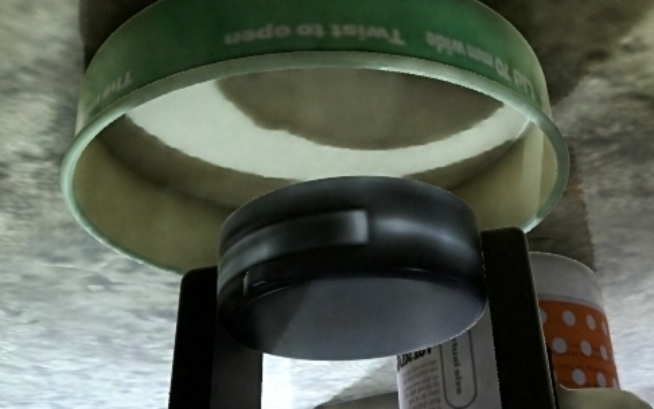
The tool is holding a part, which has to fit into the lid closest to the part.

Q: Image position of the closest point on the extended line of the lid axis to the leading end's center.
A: (319, 218)
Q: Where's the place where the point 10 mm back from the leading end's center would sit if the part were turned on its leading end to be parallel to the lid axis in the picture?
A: (351, 297)
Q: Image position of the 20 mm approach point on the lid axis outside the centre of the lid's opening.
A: (323, 334)
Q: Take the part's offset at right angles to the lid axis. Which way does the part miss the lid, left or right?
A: right
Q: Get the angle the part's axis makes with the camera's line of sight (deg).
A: 65°
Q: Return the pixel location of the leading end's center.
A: (348, 236)
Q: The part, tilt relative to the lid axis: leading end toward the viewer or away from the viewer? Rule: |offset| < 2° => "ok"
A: ok
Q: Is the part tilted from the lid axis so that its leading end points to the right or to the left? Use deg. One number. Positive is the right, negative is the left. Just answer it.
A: -1
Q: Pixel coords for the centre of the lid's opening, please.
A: (319, 205)
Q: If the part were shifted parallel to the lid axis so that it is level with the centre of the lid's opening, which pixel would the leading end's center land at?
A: (347, 224)
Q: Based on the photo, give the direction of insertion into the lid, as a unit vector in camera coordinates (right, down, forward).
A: [-0.05, -0.89, 0.45]
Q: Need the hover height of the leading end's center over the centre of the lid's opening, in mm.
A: 2 mm
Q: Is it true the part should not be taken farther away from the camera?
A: Yes
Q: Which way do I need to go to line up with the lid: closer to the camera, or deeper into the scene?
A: Closer to the camera.
